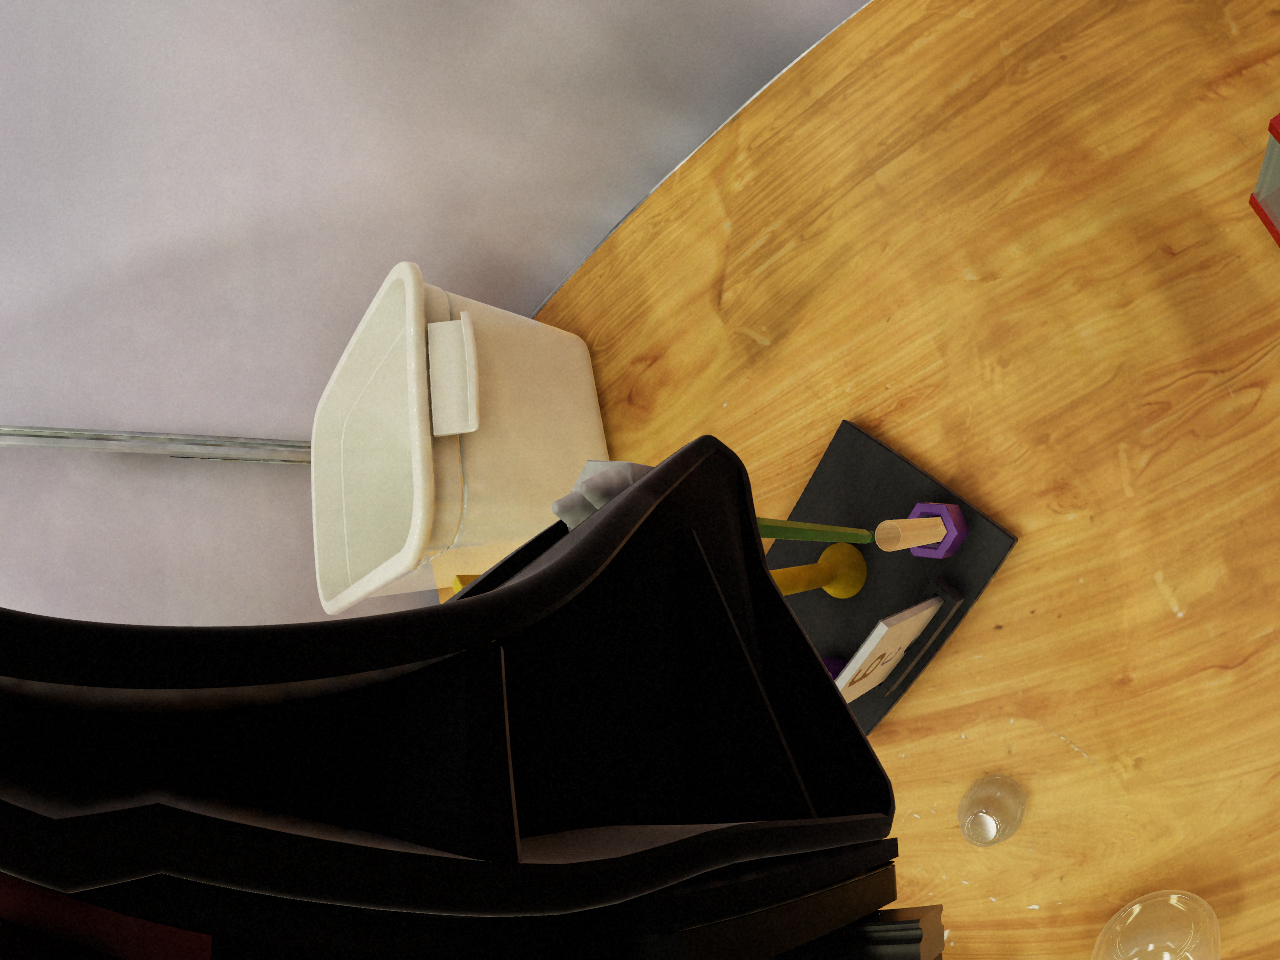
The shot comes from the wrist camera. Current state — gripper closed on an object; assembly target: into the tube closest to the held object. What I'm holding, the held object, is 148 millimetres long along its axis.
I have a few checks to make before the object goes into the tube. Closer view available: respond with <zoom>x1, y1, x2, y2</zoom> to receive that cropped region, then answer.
<zoom>820, 470, 930, 580</zoom>
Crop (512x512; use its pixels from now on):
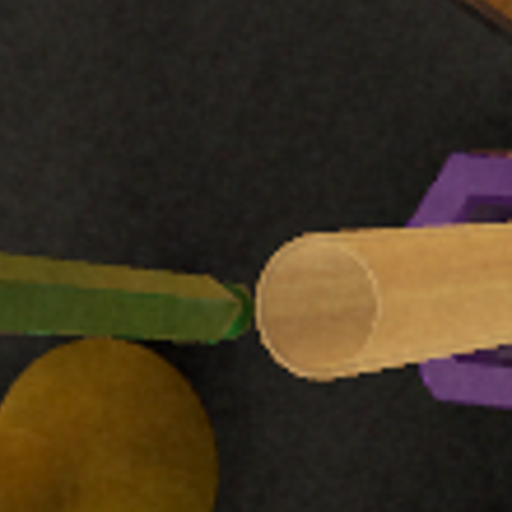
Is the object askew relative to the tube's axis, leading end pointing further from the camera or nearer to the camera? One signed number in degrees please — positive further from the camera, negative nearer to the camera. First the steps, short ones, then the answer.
Leading end at [236, 311]
30 mm back along its center line: [99, 300]
If it were straight, that would be at [71, 329]
The difference has a component of 29.5 px nearer to the camera
At about 12.11 px/mm, that's 29.5 / 12.11 = 2.4 mm
Its back end leans asin(2.4 / 30) = 5° that way, so its leading end points further from the camera
So: 5
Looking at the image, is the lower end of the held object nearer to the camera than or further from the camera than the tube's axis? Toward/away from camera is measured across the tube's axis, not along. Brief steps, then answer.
Leading end at [236, 311], tube at [319, 306]
Gap along the axis ≈ 14.5 mm
Pushed straight in, it lands at [302, 303]
Its miss has a component of 16.7 px further from the camera
Scale that way ≈ 10.45 px/mm
Offset = 16.7 / 10.45 = 1.6 mm
So: further
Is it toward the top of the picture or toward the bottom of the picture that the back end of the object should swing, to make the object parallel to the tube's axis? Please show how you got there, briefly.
Leading end at [236, 311]
30 mm back along its center line: [99, 300]
If it were straight, that would be at [71, 329]
The difference has a component of 25.6 px toward the top of the picture
At about 13.81 px/mm, that's 25.6 / 13.81 = 1.9 mm
Its back end leans asin(1.9 / 30) = 4° that way, so its leading end points toward the bottom of the picture
So: down
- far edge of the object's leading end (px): [212, 314]
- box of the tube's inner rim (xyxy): [264, 244, 375, 367]
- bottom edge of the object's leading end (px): [238, 337]
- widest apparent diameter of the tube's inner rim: 123 px
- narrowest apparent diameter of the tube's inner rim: 110 px
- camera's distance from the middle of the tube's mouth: 23.9 cm
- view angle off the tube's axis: 22°
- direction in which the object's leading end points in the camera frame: [0.67, 0.11, 0.73]
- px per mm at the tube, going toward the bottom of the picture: 11.6
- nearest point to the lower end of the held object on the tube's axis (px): [254, 314]
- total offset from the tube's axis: 1.6 mm
